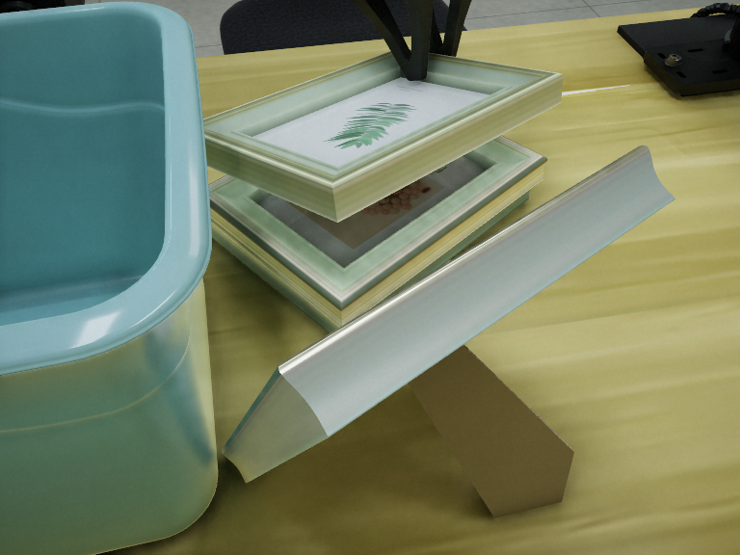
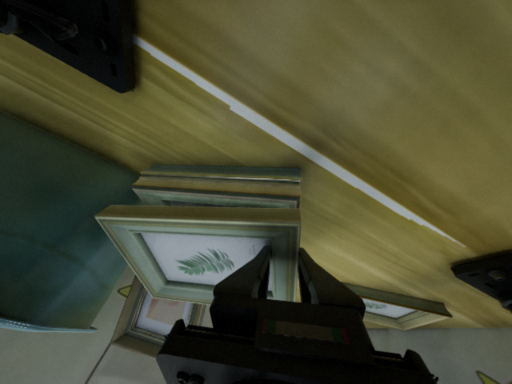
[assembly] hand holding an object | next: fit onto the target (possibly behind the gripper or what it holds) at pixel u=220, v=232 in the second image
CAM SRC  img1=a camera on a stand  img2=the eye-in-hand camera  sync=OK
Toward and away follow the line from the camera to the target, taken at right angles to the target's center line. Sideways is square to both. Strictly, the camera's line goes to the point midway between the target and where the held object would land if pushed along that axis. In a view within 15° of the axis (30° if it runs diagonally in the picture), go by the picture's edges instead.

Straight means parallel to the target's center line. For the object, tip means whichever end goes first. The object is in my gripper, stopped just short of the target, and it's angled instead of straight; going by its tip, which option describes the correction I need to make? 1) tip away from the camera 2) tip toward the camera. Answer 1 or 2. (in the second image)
2
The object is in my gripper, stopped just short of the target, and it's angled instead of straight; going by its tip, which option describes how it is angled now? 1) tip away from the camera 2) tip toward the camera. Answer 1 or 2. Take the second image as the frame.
1
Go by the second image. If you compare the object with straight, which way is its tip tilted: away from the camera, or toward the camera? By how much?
Away from the camera, 14 degrees
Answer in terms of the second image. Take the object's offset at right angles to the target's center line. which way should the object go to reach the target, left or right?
left
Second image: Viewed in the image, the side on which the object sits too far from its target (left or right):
Right
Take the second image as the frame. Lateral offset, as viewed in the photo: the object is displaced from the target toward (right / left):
Right
